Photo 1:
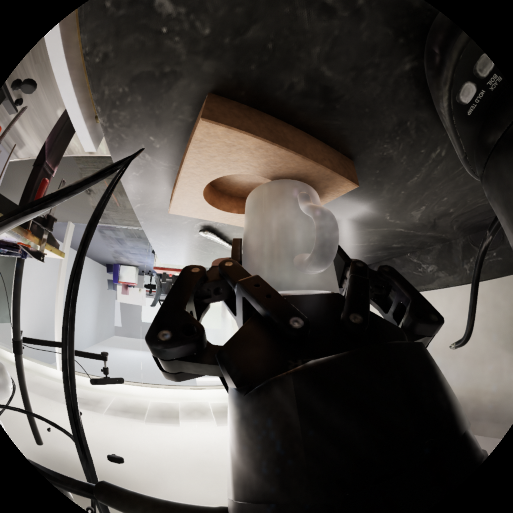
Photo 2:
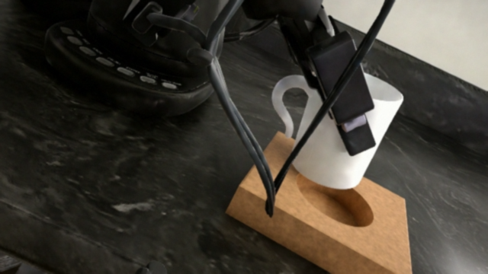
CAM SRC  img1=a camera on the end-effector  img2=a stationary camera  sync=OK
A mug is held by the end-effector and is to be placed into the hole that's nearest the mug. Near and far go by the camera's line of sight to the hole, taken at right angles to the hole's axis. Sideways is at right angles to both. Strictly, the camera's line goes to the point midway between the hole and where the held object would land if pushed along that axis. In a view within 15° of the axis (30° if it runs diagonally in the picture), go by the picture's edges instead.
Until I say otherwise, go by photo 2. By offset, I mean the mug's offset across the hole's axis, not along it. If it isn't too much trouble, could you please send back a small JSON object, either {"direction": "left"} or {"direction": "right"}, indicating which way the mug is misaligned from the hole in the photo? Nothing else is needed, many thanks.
{"direction": "left"}
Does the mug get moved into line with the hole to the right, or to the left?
right
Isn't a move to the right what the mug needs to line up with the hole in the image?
Yes
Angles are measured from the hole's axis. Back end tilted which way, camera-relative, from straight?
Toward the camera.
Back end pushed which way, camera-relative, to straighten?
Away from the camera.
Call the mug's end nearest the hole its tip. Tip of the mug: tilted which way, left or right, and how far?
8° to the right
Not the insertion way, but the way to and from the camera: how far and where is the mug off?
28.0 mm too far from the camera
